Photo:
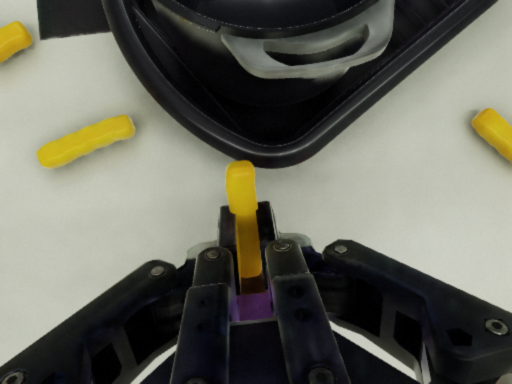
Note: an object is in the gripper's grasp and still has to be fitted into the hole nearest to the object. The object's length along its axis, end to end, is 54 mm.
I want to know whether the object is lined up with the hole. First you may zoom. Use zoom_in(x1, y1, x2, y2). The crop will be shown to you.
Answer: zoom_in(170, 190, 320, 340)
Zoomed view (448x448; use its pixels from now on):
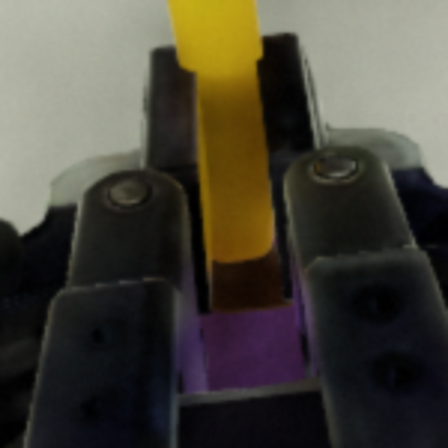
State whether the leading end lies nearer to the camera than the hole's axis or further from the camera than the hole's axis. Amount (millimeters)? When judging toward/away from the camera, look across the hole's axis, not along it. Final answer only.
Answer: 4.3 mm further
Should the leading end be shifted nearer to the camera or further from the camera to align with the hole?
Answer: nearer
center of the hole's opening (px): (252, 278)
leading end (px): (238, 247)
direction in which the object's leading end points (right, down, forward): [0.07, 0.91, 0.42]
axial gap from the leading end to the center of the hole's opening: 2.8 mm
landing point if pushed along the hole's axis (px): (239, 262)
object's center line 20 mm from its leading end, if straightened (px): (227, 135)
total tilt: 0.3 degrees
